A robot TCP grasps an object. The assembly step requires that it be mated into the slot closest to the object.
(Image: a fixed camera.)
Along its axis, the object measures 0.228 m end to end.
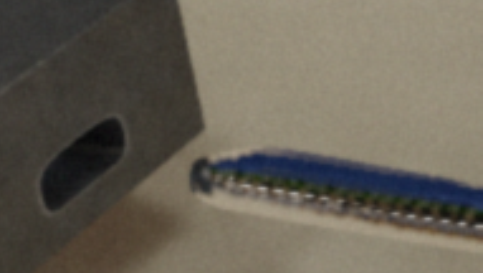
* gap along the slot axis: 17.1 mm
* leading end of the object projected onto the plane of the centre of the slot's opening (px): [99, 161]
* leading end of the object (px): [203, 167]
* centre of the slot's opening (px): [83, 161]
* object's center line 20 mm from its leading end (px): [338, 193]
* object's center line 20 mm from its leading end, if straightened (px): [335, 176]

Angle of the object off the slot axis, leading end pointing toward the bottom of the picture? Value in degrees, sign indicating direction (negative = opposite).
-6

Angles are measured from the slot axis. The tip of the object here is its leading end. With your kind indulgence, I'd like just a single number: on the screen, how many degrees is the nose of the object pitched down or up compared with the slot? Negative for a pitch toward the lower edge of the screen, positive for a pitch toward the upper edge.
+6°
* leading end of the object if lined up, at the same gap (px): [187, 168]

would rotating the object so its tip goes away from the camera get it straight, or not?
yes
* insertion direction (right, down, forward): [-0.75, -0.05, 0.67]

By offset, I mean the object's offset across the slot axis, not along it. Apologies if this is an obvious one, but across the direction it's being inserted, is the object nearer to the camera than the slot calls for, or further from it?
further
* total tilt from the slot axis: 7°
